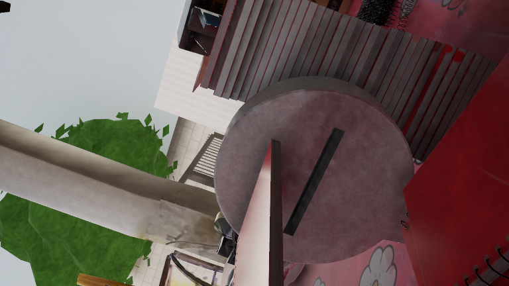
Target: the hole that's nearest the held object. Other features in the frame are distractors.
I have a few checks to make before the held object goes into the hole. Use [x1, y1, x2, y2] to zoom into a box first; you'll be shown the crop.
[130, 36, 380, 286]
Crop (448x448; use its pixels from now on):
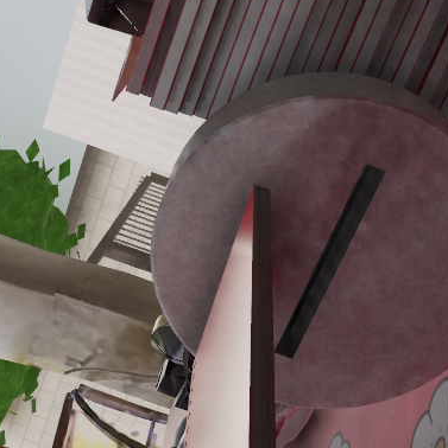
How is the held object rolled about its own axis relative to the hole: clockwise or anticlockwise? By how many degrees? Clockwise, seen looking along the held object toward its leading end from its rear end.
5° anticlockwise
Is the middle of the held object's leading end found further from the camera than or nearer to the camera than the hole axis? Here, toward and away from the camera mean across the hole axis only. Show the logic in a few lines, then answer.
Leading end at [229, 282], hole at [326, 267]
Gap along the axis ≈ 6.2 mm
Pushed straight in, it lands at [230, 273]
Its miss has a component of 7.5 px further from the camera
Scale that way ≈ 2.46 px/mm
Offset = 7.5 / 2.46 = 3.0 mm
Final answer: further
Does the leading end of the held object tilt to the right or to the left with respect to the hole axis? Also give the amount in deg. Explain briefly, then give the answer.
Leading end at [229, 282]
50 mm back along its center line: [222, 384]
If it were straight, that would be at [218, 369]
The difference has a component of 3.9 px to the right
At about 3.43 px/mm, that's 3.9 / 3.43 = 1.1 mm
Its rear end leans asin(1.1 / 50) = 1° that way, so its leading end points to the left
Final answer: 1° left
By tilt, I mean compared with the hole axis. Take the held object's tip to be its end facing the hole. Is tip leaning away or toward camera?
toward
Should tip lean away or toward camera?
away
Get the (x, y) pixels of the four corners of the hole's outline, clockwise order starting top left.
[365, 163], [386, 171], [292, 358], [273, 352]
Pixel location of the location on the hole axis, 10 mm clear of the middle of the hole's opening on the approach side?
[328, 281]
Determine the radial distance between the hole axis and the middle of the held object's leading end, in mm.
34.4
